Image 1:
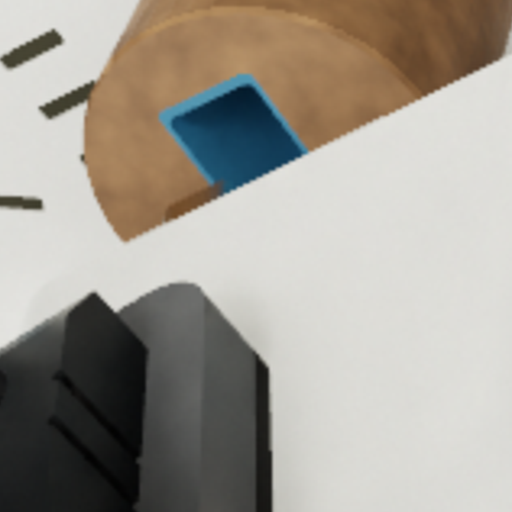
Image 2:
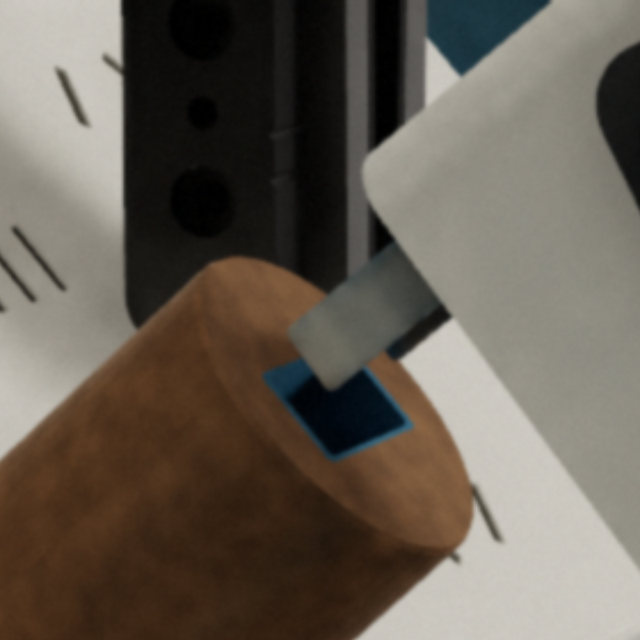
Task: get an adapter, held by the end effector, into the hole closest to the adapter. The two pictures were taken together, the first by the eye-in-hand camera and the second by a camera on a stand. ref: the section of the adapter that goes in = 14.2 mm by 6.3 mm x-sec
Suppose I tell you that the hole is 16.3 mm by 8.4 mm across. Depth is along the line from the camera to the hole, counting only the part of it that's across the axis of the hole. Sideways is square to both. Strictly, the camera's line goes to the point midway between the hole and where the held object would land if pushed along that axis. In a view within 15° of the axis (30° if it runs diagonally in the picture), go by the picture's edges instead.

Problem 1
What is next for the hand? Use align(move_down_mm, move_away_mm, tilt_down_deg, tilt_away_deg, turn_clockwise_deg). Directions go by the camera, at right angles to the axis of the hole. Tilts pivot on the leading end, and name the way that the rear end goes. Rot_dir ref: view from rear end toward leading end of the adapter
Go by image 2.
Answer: align(3.1, 2.7, -3, 3, 0)
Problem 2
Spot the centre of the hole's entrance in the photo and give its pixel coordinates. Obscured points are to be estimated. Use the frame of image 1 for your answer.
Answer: [266, 178]
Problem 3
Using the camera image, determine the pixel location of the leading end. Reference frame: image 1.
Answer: [248, 252]
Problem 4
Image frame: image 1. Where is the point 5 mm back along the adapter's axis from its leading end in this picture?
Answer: [238, 291]
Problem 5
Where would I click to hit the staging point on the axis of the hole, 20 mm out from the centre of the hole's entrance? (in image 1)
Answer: [203, 334]
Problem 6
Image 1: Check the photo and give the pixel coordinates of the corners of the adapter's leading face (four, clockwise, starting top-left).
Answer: [164, 205], [227, 173], [330, 298], [268, 326]
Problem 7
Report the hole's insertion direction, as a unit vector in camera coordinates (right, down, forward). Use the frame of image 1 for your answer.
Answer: [0.21, -0.66, 0.72]
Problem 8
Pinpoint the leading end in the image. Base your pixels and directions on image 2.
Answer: [341, 346]
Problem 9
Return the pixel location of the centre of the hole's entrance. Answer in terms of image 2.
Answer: [338, 401]
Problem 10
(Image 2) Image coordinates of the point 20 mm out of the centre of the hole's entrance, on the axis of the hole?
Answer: [506, 247]
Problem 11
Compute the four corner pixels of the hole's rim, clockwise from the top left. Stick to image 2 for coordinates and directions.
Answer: [267, 377], [345, 346], [408, 424], [332, 456]
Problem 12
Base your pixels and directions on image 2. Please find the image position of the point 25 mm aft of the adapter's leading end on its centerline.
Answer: [559, 168]
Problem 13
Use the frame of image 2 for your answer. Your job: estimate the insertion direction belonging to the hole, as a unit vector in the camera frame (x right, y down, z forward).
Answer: [-0.67, 0.61, 0.42]
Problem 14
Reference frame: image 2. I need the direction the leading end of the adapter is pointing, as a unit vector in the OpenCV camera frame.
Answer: [-0.68, 0.56, 0.47]
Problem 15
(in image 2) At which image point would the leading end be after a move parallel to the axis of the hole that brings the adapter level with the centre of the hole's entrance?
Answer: [303, 381]
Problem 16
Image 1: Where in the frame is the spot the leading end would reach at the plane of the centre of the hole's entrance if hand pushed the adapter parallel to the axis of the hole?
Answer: [262, 218]
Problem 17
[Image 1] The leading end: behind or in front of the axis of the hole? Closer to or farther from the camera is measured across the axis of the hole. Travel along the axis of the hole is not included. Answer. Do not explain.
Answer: Behind
